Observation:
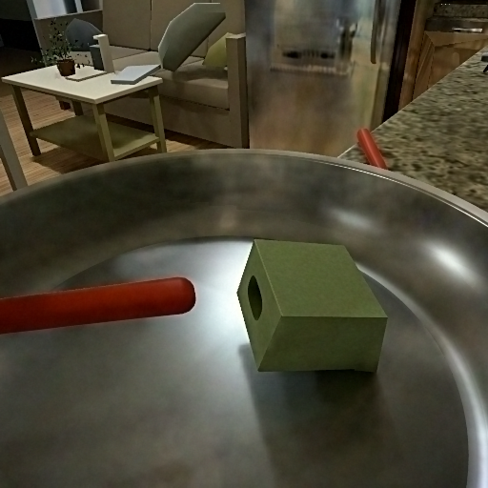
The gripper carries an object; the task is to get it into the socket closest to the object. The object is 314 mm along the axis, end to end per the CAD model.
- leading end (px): (194, 293)
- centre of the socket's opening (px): (254, 297)
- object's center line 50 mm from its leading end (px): (63, 308)
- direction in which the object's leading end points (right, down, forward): [0.97, -0.09, 0.22]
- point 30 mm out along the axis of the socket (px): (187, 295)
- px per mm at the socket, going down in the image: 2.3
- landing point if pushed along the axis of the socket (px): (260, 295)
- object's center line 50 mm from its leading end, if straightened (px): (60, 289)
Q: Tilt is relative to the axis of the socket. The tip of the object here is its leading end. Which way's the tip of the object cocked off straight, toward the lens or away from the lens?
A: Toward
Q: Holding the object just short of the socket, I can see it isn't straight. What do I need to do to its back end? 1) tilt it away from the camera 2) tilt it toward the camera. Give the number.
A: 2
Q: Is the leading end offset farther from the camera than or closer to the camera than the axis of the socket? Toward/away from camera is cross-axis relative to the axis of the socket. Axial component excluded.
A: closer
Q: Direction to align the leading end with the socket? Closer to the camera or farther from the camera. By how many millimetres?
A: farther, 7 mm
